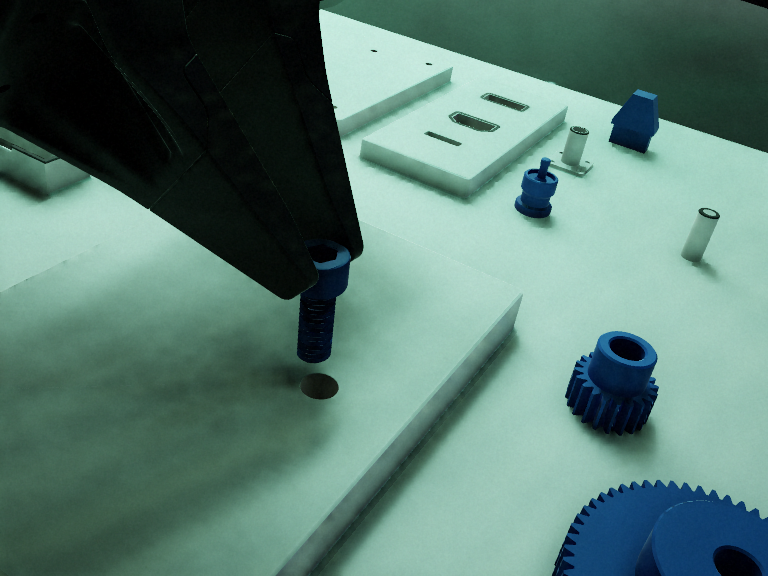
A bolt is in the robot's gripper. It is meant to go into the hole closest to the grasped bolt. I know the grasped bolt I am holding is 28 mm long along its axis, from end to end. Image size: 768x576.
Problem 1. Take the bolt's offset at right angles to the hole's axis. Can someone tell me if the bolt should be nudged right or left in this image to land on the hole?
It should be nudged right.
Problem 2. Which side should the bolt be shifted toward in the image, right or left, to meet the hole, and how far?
Right, 2.2 mm
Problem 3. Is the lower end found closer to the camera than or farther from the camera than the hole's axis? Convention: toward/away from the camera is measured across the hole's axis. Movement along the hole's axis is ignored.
Farther
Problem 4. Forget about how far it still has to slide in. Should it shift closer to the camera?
Yes
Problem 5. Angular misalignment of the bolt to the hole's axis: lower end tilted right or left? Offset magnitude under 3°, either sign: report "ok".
ok
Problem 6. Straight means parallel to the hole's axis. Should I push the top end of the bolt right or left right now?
Right
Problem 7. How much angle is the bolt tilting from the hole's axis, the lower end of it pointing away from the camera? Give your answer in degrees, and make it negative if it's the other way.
1
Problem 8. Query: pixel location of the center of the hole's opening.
x=319, y=385
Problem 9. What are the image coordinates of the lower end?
x=313, y=353
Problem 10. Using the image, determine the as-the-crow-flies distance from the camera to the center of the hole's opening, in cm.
18.8 cm
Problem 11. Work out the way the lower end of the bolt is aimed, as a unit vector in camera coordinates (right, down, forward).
[-0.11, 0.81, 0.57]
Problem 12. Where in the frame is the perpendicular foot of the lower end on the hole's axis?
x=321, y=369
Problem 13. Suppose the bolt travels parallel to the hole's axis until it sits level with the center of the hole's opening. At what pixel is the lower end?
x=311, y=369
